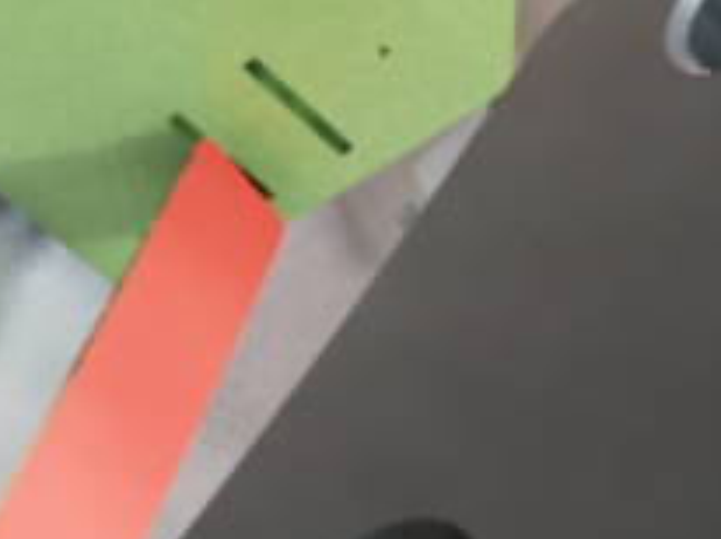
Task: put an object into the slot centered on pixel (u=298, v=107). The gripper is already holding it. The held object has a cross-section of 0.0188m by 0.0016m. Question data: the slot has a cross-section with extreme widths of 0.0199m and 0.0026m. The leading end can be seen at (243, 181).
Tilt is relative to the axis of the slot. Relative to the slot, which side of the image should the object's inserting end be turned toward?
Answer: Left

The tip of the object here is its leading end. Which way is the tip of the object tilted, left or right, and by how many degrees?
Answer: Right, 6.4 degrees

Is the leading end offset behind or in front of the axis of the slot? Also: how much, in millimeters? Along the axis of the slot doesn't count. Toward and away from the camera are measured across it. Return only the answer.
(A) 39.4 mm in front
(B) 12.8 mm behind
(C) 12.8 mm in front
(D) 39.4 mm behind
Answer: B

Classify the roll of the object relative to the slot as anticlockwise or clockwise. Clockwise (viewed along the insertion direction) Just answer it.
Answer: clockwise

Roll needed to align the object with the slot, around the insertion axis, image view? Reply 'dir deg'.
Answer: ccw 4.8

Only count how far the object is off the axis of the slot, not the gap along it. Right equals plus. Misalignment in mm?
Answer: -4.7 mm

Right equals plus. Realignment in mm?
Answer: 4.7 mm
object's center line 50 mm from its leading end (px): (112, 445)
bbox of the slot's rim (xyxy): [241, 57, 354, 155]
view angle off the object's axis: 44.2°
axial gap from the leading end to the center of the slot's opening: 3.9 mm
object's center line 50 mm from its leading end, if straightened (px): (155, 463)
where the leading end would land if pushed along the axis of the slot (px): (248, 163)
